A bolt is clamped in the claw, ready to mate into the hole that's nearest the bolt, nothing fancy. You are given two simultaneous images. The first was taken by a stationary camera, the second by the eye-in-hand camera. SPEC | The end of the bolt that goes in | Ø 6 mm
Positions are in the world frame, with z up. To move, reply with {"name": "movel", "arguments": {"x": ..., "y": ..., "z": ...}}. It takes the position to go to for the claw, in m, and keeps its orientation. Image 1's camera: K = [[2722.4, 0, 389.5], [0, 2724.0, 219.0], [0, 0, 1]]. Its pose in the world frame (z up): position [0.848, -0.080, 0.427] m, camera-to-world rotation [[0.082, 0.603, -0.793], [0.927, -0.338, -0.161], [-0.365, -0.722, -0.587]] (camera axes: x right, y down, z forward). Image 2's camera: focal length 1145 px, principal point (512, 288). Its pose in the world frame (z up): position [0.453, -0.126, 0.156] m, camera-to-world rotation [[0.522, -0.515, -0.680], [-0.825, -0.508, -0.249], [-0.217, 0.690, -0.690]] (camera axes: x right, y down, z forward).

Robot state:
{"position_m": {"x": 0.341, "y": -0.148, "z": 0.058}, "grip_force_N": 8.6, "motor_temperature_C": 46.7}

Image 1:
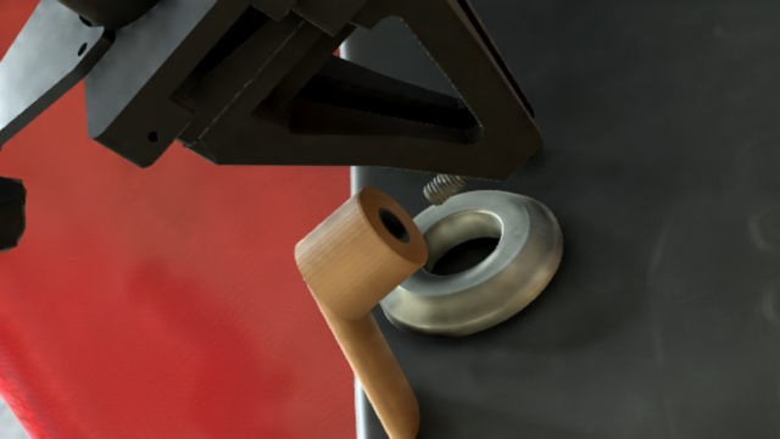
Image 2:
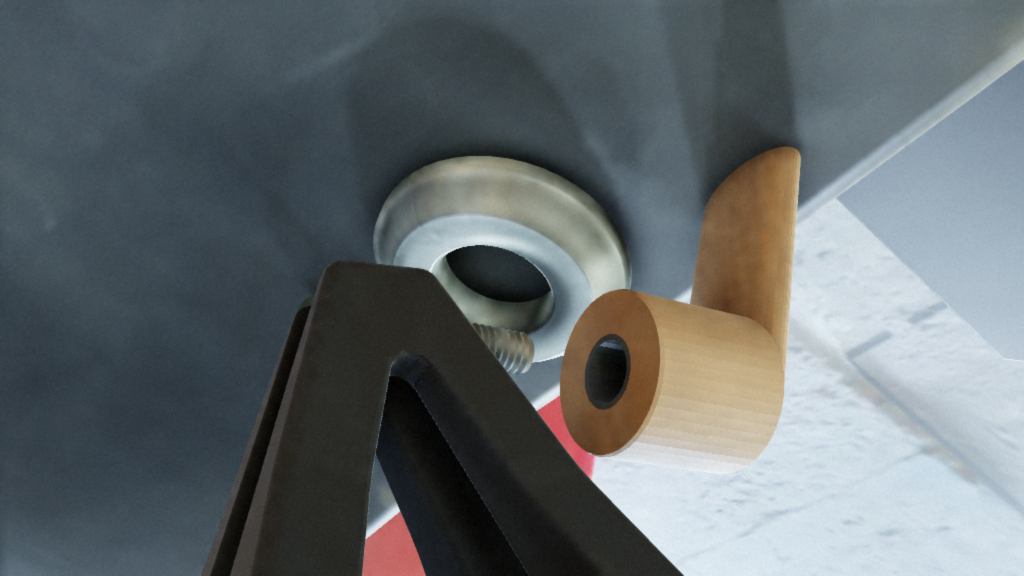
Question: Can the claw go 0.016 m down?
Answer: {"name": "movel", "arguments": {"x": 0.341, "y": -0.148, "z": 0.042}}
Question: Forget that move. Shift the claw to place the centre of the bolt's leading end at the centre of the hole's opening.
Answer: {"name": "movel", "arguments": {"x": 0.347, "y": -0.157, "z": 0.059}}
